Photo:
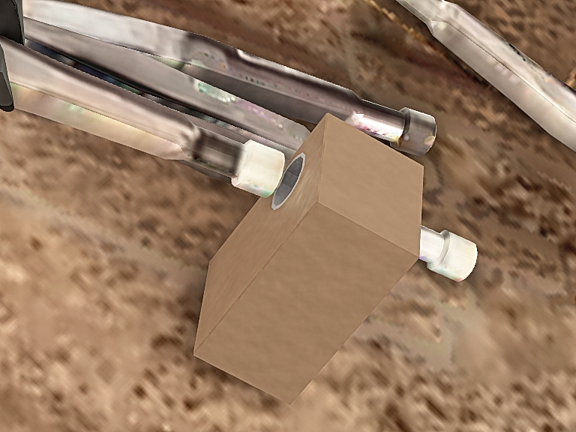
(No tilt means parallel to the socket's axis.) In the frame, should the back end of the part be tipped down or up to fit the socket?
up

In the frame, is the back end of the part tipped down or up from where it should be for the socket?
down

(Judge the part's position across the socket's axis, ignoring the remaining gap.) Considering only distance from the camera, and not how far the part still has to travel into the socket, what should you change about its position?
Move it closer to the camera

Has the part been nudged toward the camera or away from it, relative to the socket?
Away from it

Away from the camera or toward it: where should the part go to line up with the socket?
Toward it

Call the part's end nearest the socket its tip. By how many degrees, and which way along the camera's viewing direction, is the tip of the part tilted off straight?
4.6° away from the camera

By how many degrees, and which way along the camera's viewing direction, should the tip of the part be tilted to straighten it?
4.6° toward the camera
